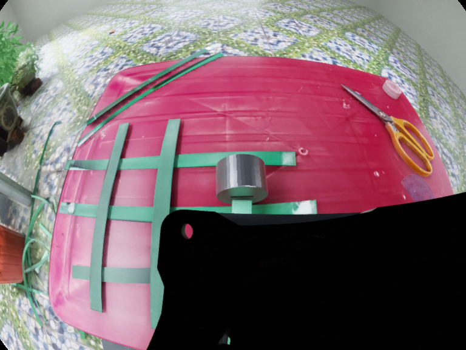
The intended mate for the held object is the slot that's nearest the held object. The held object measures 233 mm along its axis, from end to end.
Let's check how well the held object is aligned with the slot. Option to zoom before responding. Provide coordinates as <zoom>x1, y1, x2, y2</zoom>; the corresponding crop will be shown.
<zoom>180, 150, 280, 250</zoom>
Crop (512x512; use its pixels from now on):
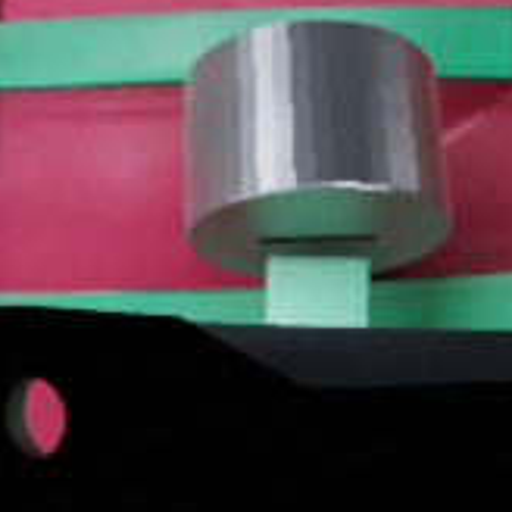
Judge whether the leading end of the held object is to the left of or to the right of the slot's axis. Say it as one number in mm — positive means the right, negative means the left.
0
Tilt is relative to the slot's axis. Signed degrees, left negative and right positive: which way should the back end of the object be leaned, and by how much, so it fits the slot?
+4°
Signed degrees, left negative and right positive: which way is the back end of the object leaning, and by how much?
-4°
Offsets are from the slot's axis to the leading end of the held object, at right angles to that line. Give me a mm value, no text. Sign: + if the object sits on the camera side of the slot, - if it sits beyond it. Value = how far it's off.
-4
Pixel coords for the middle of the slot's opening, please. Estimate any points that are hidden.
[318, 239]
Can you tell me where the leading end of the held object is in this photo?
[318, 257]
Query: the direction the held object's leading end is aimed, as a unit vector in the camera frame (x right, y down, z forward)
[0.03, -0.90, 0.44]
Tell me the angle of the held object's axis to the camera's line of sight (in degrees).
71
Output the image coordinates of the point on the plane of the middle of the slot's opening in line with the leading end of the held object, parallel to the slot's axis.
[317, 248]
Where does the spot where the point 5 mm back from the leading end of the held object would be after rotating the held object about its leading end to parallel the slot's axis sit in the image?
[320, 287]
